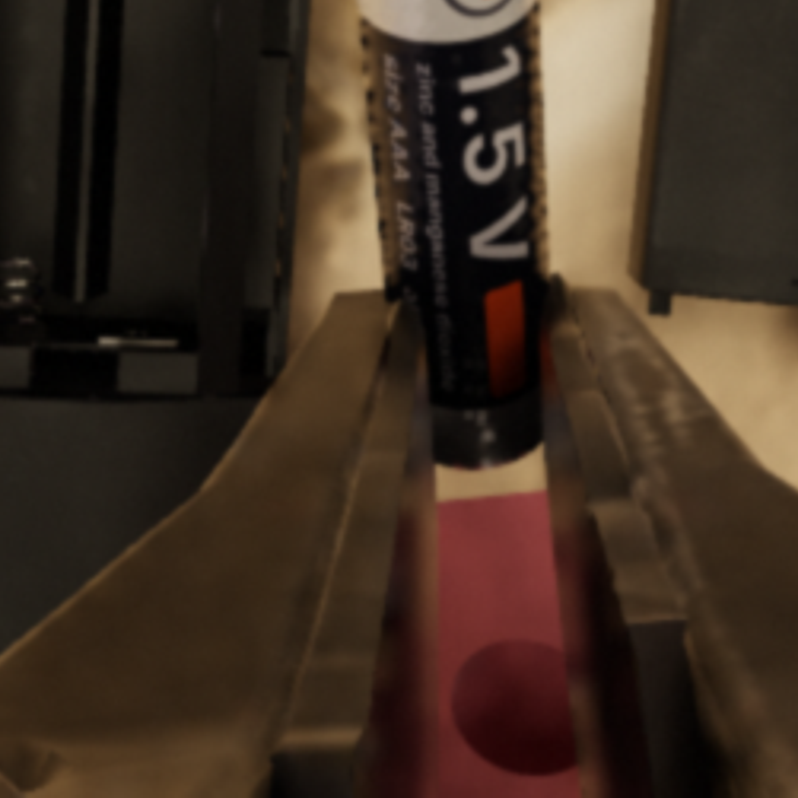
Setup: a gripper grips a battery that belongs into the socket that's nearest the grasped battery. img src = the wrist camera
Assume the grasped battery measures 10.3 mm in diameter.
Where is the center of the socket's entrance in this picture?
[527, 706]
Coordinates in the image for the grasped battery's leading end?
[476, 417]
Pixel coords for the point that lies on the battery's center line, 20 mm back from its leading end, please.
[459, 172]
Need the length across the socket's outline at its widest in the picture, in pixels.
158
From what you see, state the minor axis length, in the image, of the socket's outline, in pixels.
132
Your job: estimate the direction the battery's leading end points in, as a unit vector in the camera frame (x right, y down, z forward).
[0.06, 0.81, 0.58]
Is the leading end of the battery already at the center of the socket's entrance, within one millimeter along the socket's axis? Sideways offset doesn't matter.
no
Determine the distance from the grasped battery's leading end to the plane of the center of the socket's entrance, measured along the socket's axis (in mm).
24.1
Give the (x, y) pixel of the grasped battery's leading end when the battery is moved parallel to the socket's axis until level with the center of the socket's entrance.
[424, 631]
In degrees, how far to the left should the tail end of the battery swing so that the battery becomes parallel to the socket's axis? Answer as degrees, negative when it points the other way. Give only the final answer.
-13
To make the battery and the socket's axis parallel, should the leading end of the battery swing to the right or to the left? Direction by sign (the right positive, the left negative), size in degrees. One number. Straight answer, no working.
-13
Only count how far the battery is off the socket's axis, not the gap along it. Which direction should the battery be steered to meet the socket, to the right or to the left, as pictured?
It should be steered to the right.
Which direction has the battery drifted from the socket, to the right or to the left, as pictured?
It has drifted to the left.
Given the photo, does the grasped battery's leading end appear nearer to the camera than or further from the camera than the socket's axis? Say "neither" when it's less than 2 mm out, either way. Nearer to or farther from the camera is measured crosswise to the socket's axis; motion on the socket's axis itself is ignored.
further
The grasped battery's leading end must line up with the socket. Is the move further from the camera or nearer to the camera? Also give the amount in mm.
3.6 mm nearer
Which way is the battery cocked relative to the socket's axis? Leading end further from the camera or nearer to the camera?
nearer
